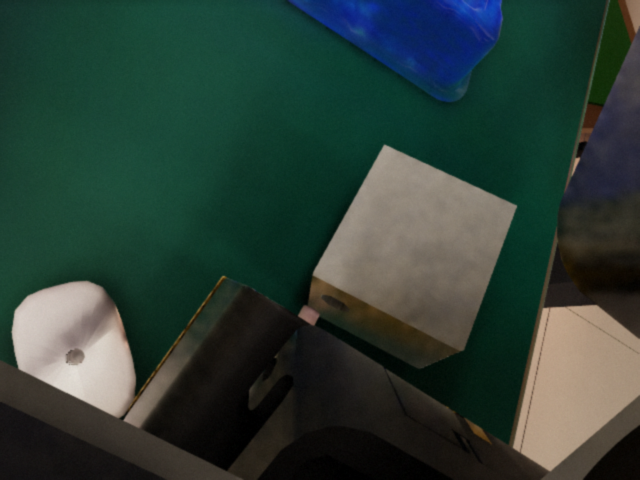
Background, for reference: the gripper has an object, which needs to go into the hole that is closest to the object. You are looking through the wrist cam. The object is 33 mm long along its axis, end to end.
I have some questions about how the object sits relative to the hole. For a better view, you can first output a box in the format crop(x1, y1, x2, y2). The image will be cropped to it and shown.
crop(260, 250, 370, 360)
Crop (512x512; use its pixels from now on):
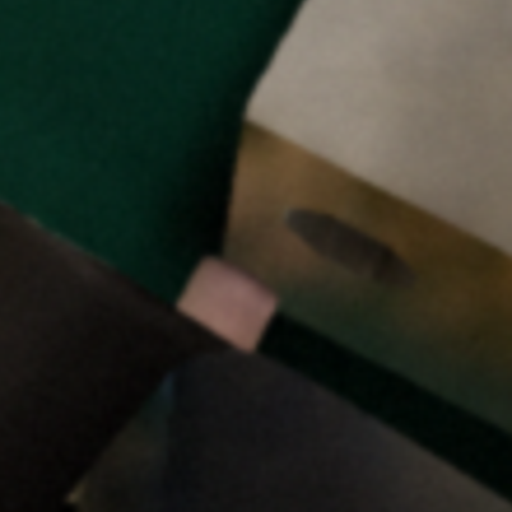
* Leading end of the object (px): [243, 275]
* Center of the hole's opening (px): [349, 248]
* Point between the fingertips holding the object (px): [154, 429]
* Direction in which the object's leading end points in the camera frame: [0.48, -0.82, 0.31]
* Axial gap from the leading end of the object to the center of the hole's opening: 1.6 mm
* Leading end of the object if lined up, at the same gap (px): [336, 273]
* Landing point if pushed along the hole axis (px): [255, 252]
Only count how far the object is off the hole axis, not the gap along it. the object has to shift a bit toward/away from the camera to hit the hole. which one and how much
toward, 10.9 mm
